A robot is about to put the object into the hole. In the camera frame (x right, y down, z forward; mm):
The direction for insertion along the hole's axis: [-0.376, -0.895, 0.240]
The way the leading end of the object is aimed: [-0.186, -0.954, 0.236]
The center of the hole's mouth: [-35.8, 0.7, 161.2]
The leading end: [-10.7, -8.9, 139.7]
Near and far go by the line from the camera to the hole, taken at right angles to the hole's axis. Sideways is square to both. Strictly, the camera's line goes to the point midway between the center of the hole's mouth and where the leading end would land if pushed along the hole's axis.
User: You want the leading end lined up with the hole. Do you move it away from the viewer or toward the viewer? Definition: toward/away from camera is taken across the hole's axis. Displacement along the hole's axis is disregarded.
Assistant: Away

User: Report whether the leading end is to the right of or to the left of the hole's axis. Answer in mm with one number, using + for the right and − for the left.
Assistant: +23.8

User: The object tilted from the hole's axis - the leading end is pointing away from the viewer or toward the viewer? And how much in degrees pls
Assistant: Toward, 1.5°

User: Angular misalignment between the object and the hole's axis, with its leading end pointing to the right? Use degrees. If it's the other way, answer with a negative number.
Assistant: +11.3
